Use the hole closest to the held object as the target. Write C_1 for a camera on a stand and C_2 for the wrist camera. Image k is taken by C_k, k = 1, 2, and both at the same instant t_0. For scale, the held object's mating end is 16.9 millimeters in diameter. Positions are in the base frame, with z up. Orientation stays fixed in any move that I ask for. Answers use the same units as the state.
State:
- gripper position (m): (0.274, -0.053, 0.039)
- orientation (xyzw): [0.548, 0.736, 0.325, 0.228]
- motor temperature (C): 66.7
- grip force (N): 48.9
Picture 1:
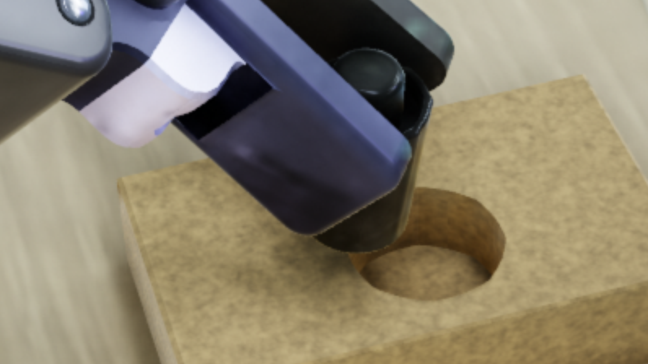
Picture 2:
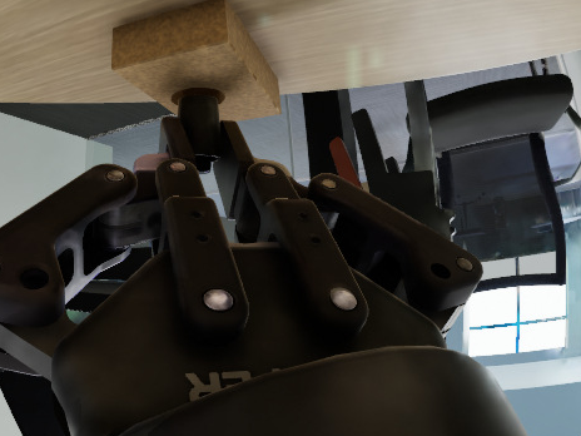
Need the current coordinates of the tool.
(0.274, -0.053, 0.039)
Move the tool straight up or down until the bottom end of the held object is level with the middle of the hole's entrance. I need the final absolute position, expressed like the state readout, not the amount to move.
(0.274, -0.053, 0.034)
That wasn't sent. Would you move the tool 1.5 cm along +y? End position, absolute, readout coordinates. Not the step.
(0.274, -0.038, 0.039)
